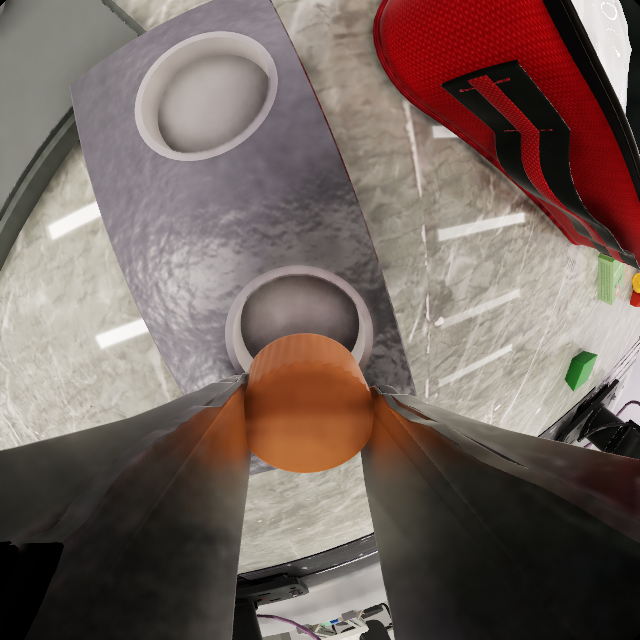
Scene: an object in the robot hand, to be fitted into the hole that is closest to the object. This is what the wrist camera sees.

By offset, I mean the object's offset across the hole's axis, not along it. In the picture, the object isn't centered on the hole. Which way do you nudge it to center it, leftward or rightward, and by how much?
Leftward, 2 mm

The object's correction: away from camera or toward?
Toward the camera.

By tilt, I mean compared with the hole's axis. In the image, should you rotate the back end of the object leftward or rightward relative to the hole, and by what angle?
Leftward, 3°

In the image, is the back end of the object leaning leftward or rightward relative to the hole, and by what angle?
Rightward, 3°
